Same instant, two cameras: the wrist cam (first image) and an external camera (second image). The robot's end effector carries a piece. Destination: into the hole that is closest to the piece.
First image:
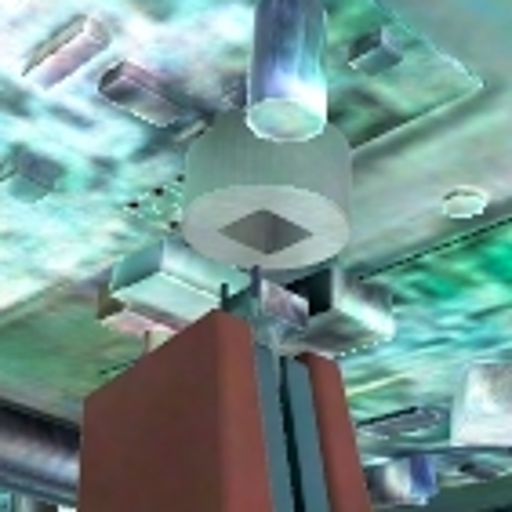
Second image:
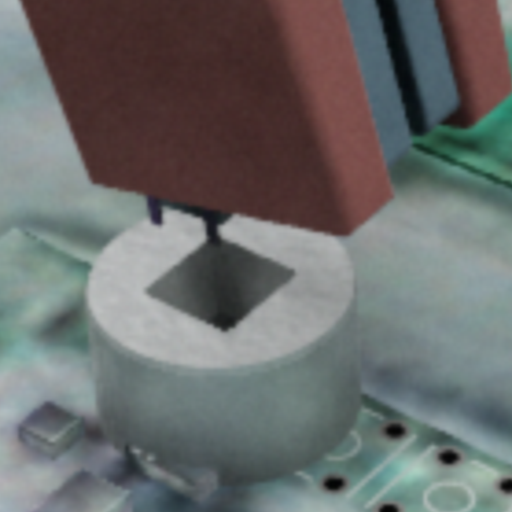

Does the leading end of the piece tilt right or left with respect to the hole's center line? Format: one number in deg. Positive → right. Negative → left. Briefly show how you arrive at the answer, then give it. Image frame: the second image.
Leading end at (216,207)
10 mm back along its center line: (193,73)
If it were straight, that would be at (207,74)
The difference has a component of 14.2 px left
At about 16.64 px/mm, that's 14.2 / 16.64 = 0.9 mm
Its tail end leans asin(0.9 / 10) = 5° that way, so its leading end points right
So: 5
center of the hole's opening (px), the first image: (265,232)
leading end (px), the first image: (263,286)
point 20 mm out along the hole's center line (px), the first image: (258,424)
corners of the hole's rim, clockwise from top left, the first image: (214,231), (262,208), (316,234), (267,255)
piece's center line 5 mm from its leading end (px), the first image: (263,332)
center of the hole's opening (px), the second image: (220,282)
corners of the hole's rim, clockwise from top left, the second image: (140,292), (214,234), (299,272), (226,332)
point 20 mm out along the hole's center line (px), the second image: (201,18)
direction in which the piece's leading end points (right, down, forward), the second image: [0.20, 0.83, 0.52]
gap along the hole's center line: 5.9 mm
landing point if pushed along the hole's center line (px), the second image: (222,282)
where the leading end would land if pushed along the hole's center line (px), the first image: (265,233)
